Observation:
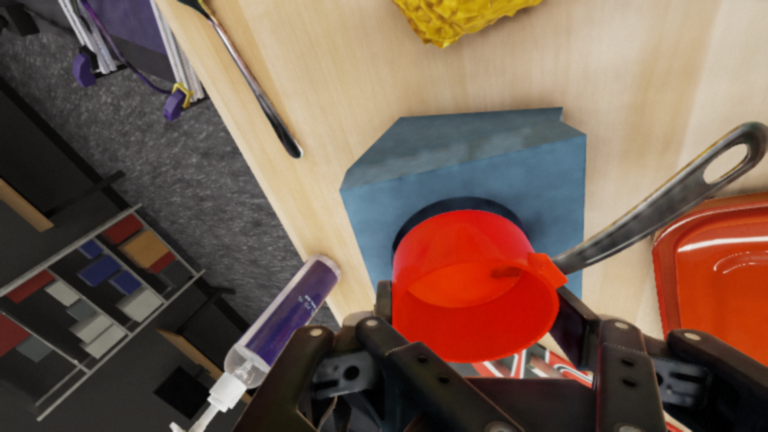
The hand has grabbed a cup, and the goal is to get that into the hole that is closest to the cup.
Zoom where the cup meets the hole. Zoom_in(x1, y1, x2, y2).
zoom_in(310, 120, 550, 360)
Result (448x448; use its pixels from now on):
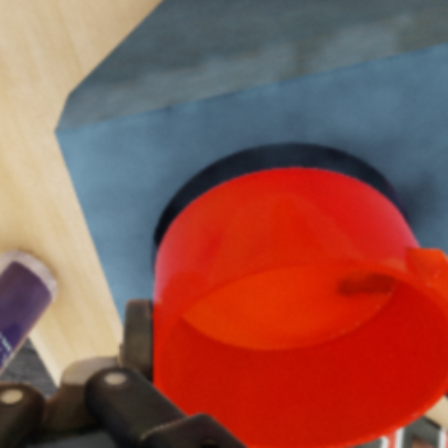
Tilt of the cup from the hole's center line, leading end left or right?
Right
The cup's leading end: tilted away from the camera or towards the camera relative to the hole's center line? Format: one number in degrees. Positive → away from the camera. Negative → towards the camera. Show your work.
If it were straight, the cup would be seen about 38° from end-on
It's seen about 45° from end-on
Its tail end leans 45 - 38 = 7° away from the camera, so its leading end points towards the camera
So: -7
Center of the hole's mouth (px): (279, 258)
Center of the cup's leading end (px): (280, 266)
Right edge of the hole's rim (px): (411, 226)
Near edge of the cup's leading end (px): (252, 169)
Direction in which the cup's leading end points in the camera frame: [0.04, -0.59, 0.81]
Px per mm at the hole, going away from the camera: 2.8
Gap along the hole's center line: 4.6 mm
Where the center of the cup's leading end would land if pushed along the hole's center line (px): (277, 256)
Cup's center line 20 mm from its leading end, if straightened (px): (293, 313)
